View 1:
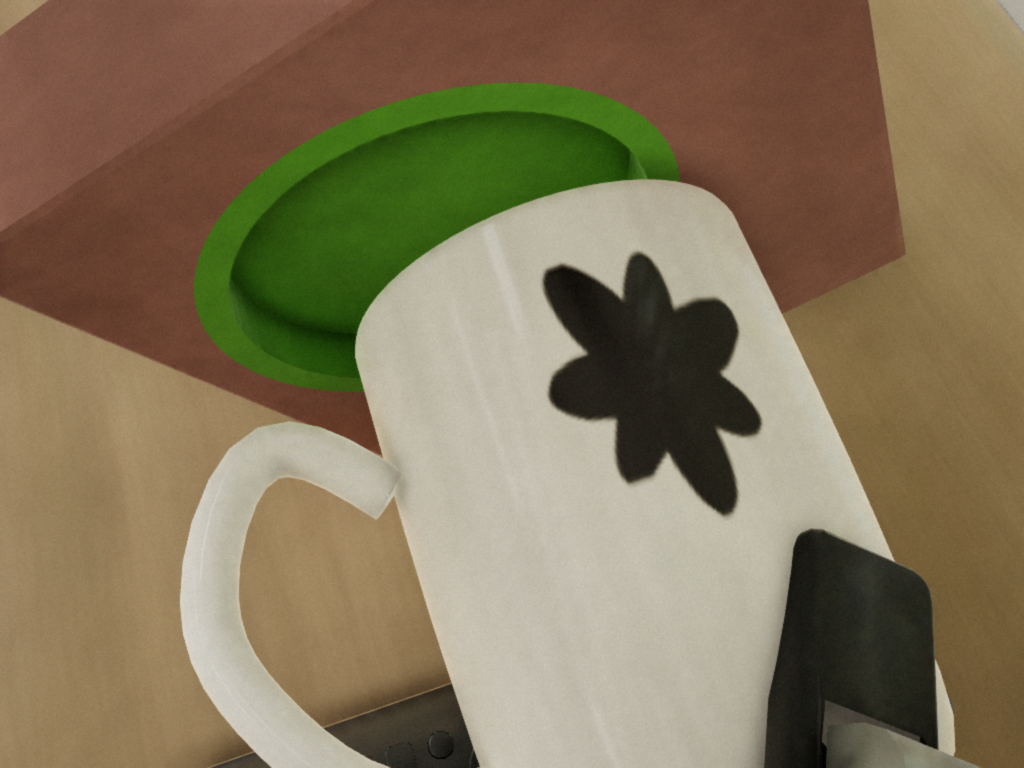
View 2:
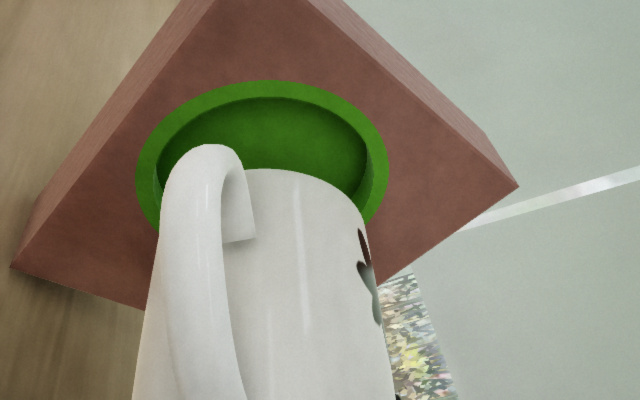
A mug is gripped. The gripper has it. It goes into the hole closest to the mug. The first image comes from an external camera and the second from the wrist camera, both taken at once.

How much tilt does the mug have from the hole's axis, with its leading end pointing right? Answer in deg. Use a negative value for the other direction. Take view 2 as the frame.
4
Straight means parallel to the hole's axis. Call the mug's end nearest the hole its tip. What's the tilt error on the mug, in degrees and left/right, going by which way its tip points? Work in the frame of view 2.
4° right
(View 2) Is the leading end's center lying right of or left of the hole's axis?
left
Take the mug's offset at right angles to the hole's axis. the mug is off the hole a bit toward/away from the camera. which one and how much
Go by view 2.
away, 18.1 mm
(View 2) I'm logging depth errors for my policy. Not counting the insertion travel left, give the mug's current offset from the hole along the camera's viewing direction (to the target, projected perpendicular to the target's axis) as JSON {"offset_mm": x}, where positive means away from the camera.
{"offset_mm": 18.1}
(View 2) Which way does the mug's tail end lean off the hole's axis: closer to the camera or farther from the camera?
farther
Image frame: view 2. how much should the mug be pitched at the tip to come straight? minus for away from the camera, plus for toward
-3°
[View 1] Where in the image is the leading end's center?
[546, 299]
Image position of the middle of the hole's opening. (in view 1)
[448, 267]
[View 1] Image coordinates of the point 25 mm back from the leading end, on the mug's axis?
[593, 424]
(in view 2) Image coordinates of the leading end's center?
[265, 240]
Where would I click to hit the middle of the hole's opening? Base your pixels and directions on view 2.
[267, 190]
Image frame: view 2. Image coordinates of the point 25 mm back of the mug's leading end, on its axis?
[265, 301]
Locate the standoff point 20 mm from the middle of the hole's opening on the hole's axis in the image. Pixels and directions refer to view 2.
[271, 234]
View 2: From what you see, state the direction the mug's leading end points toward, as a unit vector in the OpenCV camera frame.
[-0.08, -0.73, 0.68]
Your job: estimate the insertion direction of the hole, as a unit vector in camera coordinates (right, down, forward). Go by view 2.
[-0.15, -0.69, 0.71]
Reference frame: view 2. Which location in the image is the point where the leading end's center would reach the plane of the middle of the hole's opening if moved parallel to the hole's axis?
[263, 227]
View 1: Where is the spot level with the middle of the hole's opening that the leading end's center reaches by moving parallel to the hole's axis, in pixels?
[536, 273]
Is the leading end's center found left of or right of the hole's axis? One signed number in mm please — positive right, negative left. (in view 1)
14.4
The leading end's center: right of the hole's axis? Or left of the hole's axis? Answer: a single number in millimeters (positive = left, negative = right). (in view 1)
-14.4
